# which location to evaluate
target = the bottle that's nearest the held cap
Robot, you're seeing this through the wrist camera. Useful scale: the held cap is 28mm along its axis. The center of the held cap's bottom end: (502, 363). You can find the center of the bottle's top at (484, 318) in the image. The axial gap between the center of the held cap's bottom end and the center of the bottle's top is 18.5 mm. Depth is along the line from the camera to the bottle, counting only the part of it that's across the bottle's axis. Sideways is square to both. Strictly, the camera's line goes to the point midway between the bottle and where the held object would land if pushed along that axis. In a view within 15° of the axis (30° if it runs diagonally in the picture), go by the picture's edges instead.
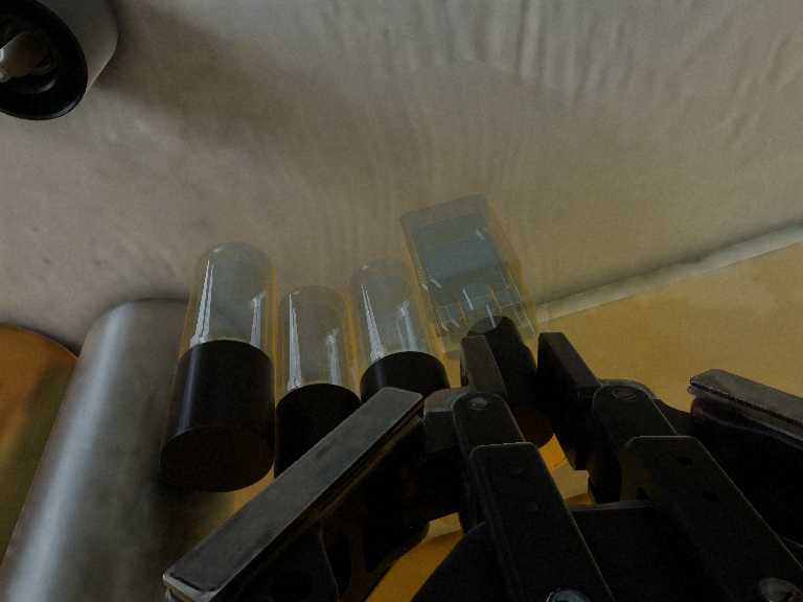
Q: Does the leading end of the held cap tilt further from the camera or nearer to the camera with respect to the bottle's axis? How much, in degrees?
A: 3.9 degrees further
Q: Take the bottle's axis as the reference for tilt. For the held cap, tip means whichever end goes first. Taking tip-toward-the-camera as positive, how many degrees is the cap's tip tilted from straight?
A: -3.9 degrees
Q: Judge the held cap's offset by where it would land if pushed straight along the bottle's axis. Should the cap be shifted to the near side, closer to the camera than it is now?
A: Yes
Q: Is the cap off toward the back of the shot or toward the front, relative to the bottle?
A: Toward the back
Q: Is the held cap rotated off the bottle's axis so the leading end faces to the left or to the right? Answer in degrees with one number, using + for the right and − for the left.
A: 5.5
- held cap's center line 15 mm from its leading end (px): (512, 399)
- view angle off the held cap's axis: 45.3 degrees
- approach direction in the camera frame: [-0.16, -0.63, 0.76]
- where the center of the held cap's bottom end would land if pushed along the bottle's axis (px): (486, 324)
